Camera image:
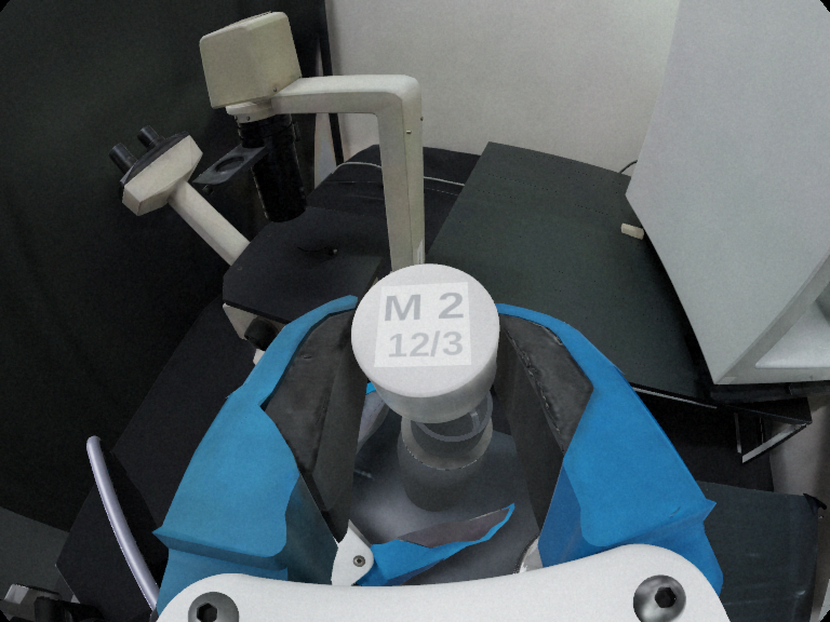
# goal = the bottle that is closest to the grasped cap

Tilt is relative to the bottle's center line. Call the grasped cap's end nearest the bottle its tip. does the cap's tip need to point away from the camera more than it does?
no

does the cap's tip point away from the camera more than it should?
yes

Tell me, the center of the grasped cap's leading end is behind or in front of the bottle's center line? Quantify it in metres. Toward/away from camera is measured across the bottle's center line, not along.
In front, 0.0033 m
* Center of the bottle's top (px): (451, 402)
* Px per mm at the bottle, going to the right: 2.4
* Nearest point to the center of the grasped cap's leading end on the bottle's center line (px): (460, 356)

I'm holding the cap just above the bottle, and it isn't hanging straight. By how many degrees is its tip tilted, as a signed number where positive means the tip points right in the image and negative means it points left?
6°

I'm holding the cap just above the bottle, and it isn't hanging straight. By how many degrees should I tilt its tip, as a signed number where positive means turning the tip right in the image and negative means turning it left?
-6°
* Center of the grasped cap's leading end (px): (433, 361)
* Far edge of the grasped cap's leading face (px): (439, 306)
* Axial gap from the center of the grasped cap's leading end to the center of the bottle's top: 0.0365 m
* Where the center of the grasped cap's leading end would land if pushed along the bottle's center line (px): (430, 407)
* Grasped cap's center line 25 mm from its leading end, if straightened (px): (436, 312)
